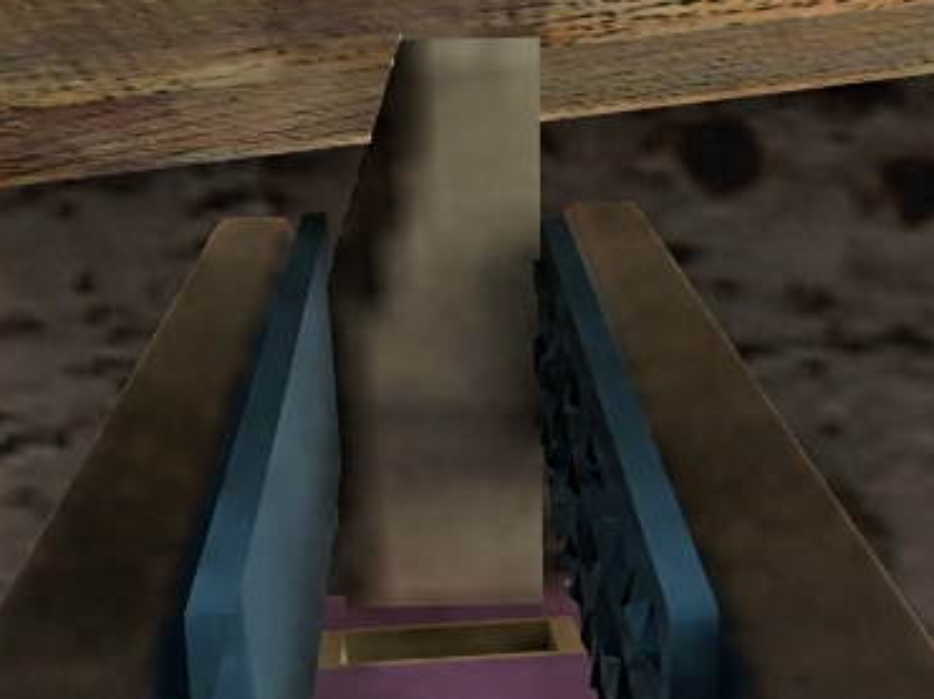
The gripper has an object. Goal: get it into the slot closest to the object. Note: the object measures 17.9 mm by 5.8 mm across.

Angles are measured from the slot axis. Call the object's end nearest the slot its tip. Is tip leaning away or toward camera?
away
